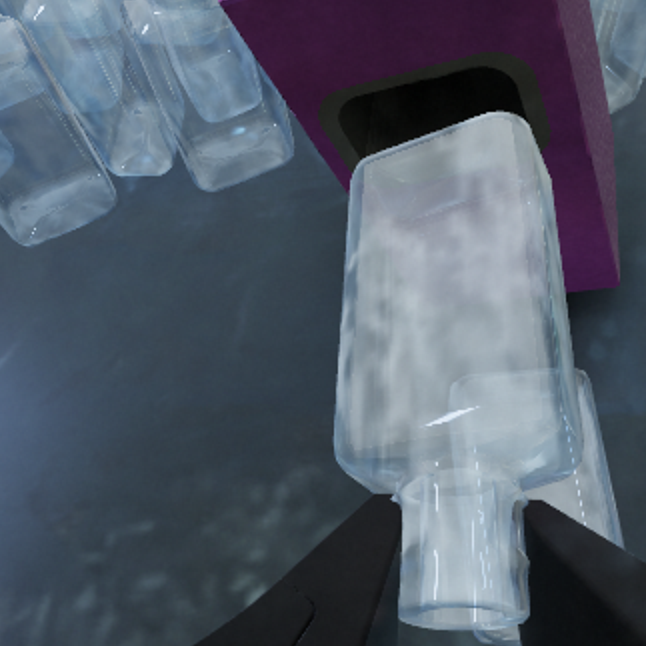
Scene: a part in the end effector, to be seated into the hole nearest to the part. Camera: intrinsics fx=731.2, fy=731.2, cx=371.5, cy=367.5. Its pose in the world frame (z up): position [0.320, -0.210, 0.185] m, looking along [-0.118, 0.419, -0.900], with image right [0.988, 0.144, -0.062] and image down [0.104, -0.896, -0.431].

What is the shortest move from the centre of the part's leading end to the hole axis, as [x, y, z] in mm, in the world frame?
[-3.8, -0.1, -2.9]

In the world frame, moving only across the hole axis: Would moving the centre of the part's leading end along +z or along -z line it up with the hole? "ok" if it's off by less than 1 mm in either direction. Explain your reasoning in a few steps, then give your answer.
Move right ≈ -3.7 mm, along [1.00, 0.04, -0.04]
Move farther from the camera ≈ 3.0 mm, along [-0.04, 0.00, -1.00]
z: -3.7 × -0.04 + 3.0 × -1.0 = -2.9 mm
=> -z

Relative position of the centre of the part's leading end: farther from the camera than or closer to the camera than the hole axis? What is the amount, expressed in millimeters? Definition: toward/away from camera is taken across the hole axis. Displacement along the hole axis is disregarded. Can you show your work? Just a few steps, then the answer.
Leading end at (449, 172), hole at (433, 128)
Gap along the axis ≈ 13.5 mm
Pushed straight in, it lands at (453, 118)
Its miss has a component of 11.2 px closer to the camera
Scale that way ≈ 3.7 px/mm
Offset = 11.2 / 3.7 = 3.0 mm
=> 3.0 mm closer

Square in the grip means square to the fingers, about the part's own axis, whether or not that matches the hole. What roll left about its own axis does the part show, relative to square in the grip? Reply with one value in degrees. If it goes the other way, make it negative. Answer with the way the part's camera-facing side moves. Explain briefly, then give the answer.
Across its leading end, its midline runs from (369, 199) to (537, 142)
Square in the fingers, that would run from (359, 169) to (539, 174)
So it's rolled about 27° left
=> 27

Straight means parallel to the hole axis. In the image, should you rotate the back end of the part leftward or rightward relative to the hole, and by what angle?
Leftward, 4°

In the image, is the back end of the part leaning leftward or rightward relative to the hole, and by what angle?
Rightward, 4°

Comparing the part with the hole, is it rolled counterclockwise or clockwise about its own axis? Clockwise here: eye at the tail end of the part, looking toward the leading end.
counterclockwise

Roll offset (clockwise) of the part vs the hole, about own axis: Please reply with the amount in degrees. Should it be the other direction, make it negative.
-4

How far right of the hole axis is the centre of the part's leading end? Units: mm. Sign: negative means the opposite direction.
3.7

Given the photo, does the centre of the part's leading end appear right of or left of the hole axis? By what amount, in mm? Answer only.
3.7 mm right

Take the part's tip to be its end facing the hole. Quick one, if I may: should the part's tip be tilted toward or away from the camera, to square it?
Toward

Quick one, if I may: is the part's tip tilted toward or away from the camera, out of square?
Away

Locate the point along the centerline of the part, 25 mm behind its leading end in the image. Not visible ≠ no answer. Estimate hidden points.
(452, 278)

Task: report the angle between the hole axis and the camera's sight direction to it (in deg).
46

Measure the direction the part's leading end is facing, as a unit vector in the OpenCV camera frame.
[0.03, -0.86, 0.51]

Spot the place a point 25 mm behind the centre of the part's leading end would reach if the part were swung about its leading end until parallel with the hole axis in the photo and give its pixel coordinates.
(440, 285)
